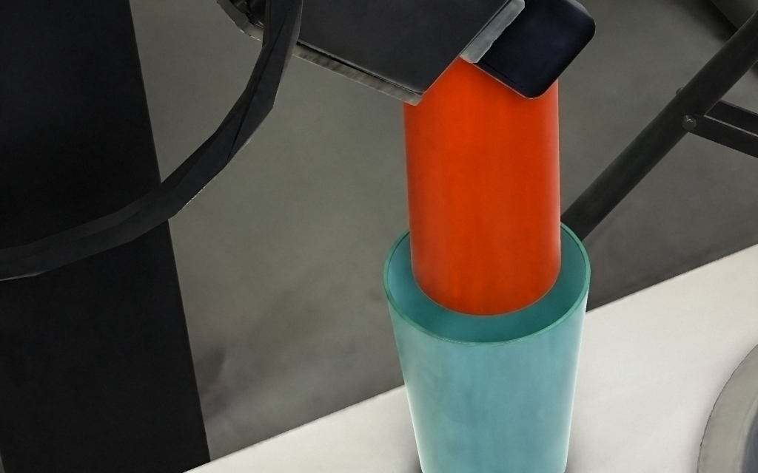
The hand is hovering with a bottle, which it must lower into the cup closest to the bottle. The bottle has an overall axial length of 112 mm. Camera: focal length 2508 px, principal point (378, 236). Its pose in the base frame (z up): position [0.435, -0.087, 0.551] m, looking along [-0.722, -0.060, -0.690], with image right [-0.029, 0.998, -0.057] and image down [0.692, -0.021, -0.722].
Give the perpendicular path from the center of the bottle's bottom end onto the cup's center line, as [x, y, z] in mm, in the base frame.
[0.2, 0.0, 0.0]
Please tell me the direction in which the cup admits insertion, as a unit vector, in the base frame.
[0.00, 0.00, -1.00]
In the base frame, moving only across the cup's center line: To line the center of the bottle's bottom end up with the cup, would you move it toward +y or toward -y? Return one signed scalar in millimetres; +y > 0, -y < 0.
0.0
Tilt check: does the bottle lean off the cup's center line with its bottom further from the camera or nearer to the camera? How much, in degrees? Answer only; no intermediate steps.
Nearer, 1 deg
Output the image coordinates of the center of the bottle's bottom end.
(486, 266)
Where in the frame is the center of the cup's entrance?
(486, 271)
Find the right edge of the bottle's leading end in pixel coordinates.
(560, 263)
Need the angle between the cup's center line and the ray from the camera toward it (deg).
45 deg
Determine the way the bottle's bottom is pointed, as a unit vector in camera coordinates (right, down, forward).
[0.05, 0.73, 0.68]
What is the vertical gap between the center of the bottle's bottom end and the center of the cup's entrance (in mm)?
1.4 mm
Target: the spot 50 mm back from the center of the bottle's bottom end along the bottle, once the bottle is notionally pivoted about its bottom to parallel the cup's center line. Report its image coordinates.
(479, 104)
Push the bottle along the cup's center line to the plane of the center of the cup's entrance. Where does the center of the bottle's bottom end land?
(486, 270)
